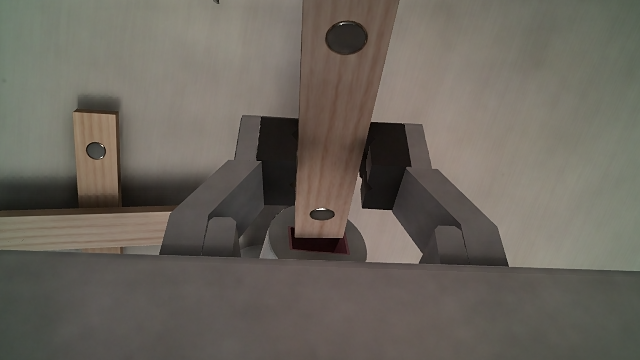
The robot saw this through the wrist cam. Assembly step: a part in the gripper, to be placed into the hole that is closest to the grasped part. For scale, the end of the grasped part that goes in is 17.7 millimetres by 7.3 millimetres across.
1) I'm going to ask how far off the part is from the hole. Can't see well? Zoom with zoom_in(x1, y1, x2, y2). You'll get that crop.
zoom_in(220, 60, 420, 260)
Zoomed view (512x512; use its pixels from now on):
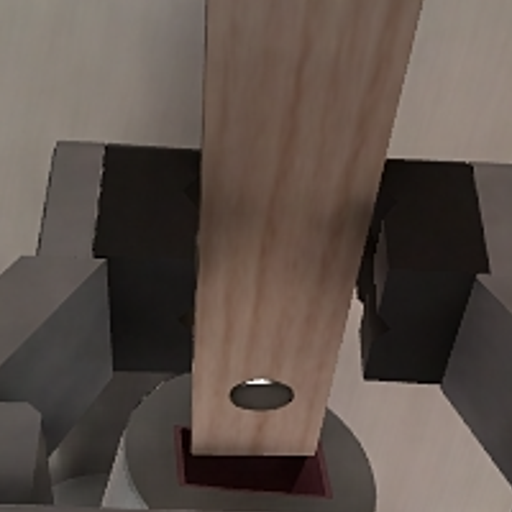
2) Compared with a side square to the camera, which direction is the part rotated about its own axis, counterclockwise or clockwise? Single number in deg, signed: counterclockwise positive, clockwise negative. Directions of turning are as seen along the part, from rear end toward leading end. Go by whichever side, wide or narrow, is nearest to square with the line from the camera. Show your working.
Across its leading end, its midline runs from (191, 432) to (313, 433)
Square to the camera, that would run from (191, 425) to (313, 440)
So it's rolled about 7° counterclockwise
Final answer: 7
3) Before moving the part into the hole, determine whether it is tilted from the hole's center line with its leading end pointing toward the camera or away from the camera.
away
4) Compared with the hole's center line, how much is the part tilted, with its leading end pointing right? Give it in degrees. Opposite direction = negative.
7
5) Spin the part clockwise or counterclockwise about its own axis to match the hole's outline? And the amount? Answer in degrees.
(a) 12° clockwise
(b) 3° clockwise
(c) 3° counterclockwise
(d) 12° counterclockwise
c
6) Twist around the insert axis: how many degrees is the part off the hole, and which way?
3°, clockwise
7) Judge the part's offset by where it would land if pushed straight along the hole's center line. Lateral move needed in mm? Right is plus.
1.6 mm
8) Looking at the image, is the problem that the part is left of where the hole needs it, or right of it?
It's left of it.
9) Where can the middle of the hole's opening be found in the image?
(252, 462)
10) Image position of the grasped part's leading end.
(252, 433)
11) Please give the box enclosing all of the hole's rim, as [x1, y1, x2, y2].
[180, 428, 326, 496]
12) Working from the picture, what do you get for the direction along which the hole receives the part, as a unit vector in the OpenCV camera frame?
[-0.27, 0.73, 0.62]
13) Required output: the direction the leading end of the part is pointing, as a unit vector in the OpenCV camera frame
[-0.06, 0.55, 0.83]
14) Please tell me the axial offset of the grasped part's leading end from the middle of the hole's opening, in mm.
5.9 mm
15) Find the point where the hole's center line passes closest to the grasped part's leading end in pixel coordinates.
(263, 435)
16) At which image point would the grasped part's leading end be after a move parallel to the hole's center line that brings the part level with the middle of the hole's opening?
(241, 459)
